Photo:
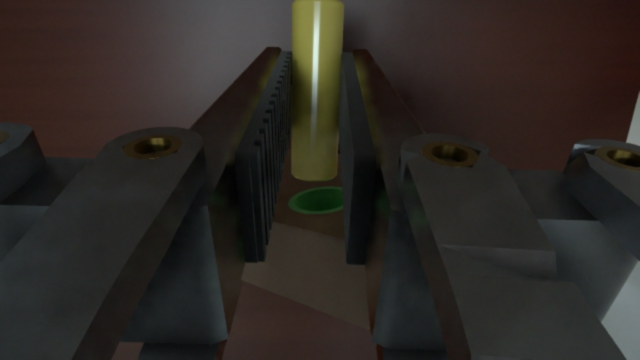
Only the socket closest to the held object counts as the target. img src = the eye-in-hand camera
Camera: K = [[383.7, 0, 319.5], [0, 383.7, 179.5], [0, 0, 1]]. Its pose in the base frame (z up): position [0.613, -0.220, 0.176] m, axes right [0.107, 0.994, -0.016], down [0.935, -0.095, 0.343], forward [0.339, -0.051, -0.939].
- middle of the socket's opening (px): (322, 199)
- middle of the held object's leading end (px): (314, 179)
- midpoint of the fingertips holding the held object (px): (316, 89)
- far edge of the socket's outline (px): (320, 189)
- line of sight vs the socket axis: 67.3 degrees
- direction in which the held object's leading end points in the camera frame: [-0.03, 0.95, 0.31]
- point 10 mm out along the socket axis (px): (318, 168)
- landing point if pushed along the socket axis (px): (316, 199)
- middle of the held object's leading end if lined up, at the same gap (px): (319, 178)
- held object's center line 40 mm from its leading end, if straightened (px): (297, 41)
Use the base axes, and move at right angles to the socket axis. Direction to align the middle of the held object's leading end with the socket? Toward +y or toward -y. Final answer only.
+y
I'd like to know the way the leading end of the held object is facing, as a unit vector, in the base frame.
[0.99, -0.13, 0.04]
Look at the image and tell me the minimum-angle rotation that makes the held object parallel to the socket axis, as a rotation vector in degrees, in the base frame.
[0, 2, 8]
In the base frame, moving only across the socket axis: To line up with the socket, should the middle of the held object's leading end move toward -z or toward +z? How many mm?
+z, 0.2 mm
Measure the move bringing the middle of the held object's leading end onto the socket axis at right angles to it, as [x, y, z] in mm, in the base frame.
[0.0, 1.8, 0.2]
